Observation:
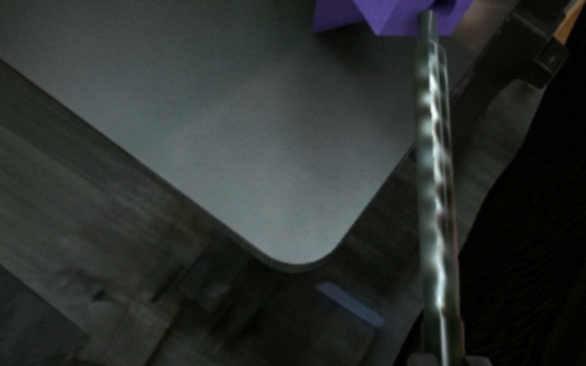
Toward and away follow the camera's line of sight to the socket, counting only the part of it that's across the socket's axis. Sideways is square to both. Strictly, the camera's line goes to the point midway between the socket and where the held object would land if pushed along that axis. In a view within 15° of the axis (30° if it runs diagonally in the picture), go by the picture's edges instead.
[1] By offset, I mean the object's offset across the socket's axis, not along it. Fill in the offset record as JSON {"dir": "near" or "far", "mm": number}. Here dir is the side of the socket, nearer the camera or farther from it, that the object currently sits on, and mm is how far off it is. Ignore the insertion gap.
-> {"dir": "near", "mm": 6.5}
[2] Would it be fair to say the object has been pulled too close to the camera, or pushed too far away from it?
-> pulled
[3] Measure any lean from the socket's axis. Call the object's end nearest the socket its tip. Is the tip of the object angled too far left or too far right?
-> Too far right
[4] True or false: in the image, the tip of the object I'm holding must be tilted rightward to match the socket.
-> False
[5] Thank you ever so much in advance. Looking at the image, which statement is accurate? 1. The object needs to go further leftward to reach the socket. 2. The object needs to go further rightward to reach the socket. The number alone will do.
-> 2
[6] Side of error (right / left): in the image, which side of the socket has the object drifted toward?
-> Left
